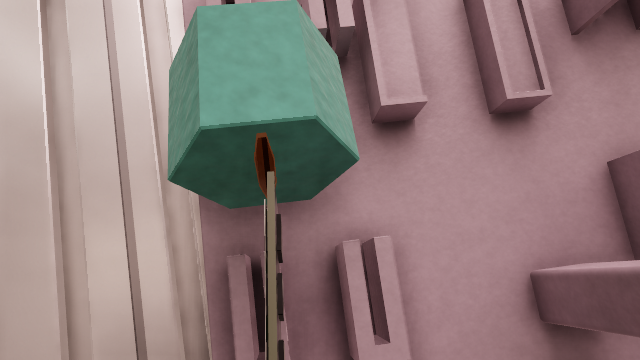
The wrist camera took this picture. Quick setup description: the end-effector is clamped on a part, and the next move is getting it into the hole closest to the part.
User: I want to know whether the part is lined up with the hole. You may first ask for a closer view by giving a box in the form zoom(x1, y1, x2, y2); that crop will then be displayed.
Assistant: zoom(150, 20, 480, 350)
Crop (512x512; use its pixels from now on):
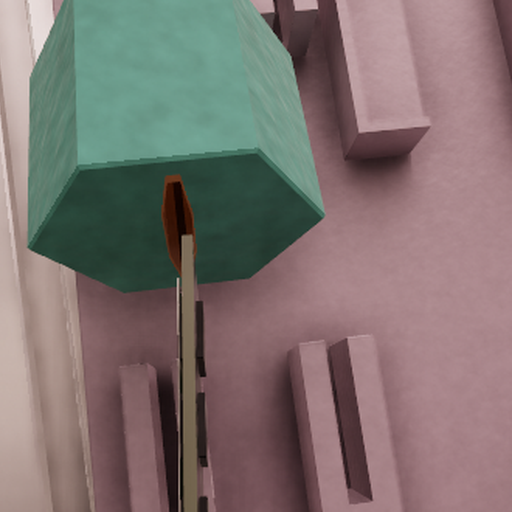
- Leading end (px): (192, 277)
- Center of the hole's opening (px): (180, 234)
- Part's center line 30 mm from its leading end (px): (195, 468)
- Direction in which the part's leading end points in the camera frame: [-0.06, -0.91, 0.42]
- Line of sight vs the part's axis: 67°
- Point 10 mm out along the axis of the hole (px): (185, 287)
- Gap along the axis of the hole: 8.5 mm
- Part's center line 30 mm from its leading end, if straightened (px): (212, 465)
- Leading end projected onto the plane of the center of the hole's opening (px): (187, 232)

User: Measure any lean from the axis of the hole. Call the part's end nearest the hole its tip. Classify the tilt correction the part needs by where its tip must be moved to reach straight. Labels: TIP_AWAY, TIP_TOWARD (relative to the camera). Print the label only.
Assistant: TIP_AWAY

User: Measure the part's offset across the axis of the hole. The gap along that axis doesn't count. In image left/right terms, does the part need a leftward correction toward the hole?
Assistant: Yes

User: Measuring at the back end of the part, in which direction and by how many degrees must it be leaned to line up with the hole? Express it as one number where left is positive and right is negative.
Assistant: -5°

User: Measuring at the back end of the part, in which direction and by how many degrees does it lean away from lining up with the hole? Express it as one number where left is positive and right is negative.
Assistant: +5°
